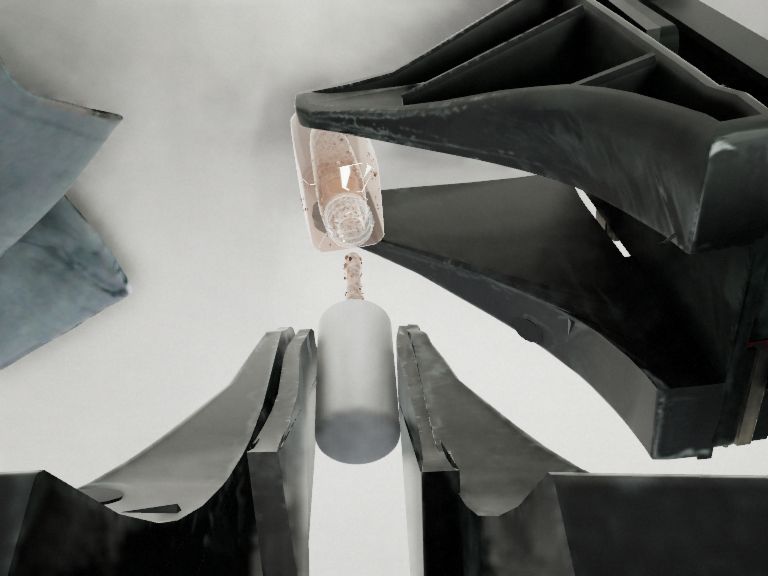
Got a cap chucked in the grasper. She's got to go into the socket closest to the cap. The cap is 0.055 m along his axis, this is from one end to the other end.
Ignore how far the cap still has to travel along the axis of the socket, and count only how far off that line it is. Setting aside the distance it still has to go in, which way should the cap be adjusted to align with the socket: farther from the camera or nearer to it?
Farther
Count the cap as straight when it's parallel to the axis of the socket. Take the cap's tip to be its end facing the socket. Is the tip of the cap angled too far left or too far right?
Too far right
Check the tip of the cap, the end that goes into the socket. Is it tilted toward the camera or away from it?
Toward the camera
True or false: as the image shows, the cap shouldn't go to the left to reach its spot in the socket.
True
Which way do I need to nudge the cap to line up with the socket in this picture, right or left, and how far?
Right, 1.4 mm
